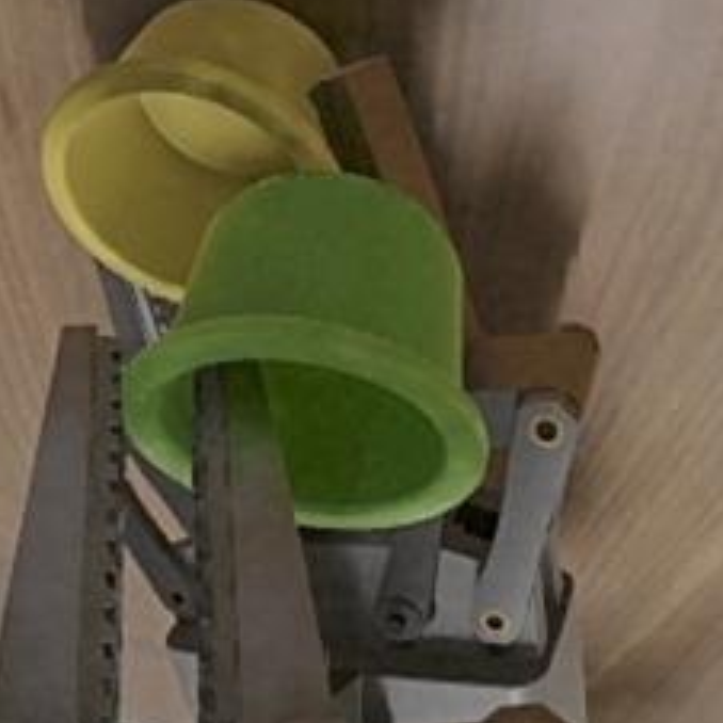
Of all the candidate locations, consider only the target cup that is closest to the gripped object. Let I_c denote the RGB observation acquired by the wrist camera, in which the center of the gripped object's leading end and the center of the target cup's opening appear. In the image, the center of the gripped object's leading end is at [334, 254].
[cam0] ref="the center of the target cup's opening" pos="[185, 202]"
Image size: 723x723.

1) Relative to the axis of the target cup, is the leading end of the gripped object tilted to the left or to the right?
left

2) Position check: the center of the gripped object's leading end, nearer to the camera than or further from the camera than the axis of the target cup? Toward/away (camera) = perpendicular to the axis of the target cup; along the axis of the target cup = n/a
nearer

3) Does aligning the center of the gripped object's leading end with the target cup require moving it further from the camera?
yes

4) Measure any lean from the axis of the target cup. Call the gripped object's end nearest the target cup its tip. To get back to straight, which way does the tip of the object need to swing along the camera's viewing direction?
Away from the camera

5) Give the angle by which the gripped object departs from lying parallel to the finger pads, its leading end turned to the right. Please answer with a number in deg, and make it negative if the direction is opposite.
15

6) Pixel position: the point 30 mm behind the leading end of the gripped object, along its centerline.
[303, 422]

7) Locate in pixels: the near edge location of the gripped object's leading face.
[372, 177]

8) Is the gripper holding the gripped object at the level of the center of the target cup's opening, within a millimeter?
no

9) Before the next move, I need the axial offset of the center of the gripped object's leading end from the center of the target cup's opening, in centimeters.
0.92 cm

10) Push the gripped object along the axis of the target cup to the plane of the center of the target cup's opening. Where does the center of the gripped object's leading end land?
[345, 214]
